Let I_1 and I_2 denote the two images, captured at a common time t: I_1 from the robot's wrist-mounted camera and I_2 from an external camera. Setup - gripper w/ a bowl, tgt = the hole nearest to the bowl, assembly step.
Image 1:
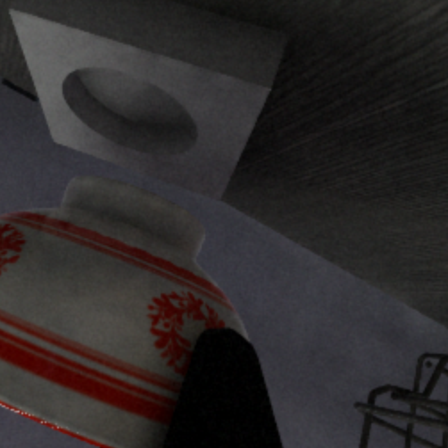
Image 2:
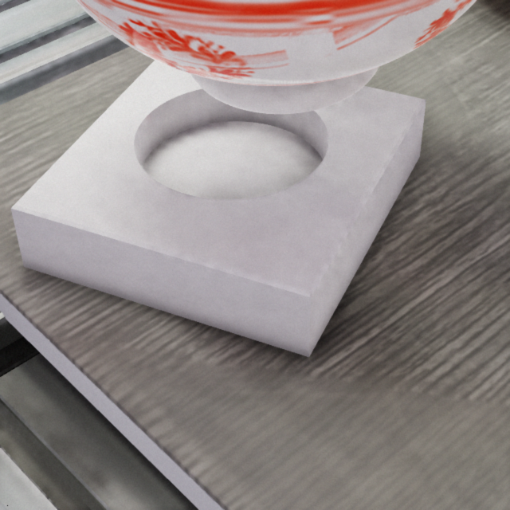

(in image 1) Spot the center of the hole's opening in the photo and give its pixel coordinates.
x=128, y=115
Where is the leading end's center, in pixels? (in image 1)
x=137, y=205
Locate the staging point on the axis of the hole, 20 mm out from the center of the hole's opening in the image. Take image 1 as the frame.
x=106, y=161
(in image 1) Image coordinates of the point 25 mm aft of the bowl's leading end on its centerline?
x=110, y=275
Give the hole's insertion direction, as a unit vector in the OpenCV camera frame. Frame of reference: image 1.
[0.38, -0.85, 0.37]
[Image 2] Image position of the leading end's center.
x=283, y=54
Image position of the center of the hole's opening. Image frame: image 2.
x=231, y=138
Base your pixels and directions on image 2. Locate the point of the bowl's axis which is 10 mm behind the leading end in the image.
x=282, y=20
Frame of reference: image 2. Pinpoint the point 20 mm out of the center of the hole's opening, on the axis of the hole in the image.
x=229, y=75
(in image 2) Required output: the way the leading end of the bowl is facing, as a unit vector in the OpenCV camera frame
[0.04, 0.68, 0.73]
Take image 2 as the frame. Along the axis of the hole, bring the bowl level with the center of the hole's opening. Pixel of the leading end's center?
x=283, y=155
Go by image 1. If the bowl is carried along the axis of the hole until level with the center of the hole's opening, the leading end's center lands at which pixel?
x=168, y=131
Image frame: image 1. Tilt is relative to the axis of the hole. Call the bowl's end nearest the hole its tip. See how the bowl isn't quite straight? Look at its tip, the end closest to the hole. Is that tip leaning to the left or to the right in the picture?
Left
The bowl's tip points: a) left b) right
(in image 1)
a
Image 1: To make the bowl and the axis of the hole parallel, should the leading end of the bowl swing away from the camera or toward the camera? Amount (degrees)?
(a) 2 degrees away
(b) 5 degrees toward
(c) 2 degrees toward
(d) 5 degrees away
d
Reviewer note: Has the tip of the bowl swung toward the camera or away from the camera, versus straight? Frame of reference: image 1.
The tip has swung 5° toward the camera.
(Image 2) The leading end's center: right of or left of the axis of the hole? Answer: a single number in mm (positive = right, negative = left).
14.0
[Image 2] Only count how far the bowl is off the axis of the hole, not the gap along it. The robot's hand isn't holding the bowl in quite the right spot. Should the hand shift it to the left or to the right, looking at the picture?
It should shift it to the left.
